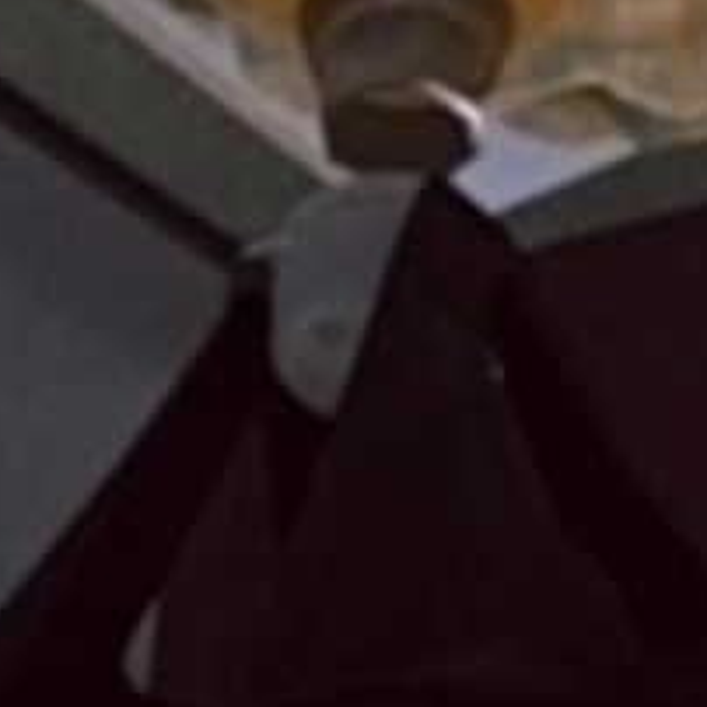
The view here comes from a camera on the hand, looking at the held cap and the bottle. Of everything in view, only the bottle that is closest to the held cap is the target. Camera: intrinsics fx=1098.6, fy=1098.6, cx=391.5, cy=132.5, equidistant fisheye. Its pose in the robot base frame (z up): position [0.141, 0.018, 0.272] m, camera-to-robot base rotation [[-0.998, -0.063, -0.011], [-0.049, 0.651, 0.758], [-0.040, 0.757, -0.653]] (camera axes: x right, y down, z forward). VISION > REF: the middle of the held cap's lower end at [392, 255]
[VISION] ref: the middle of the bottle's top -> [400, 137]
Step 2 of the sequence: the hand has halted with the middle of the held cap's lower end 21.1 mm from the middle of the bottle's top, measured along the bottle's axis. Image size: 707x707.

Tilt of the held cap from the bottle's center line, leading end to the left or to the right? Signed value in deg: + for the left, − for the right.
+1
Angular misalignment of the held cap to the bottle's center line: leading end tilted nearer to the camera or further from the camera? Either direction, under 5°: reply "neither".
Further
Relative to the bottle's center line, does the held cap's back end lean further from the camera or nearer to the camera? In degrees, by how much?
9° nearer
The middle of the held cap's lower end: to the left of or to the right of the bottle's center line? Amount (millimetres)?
0.4 mm left
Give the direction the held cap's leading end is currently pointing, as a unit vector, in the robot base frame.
[0.01, 0.15, -0.99]
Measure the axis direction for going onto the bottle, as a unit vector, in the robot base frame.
[0.00, 0.00, -1.00]
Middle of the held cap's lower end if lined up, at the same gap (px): [395, 254]
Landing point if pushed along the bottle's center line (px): [398, 138]
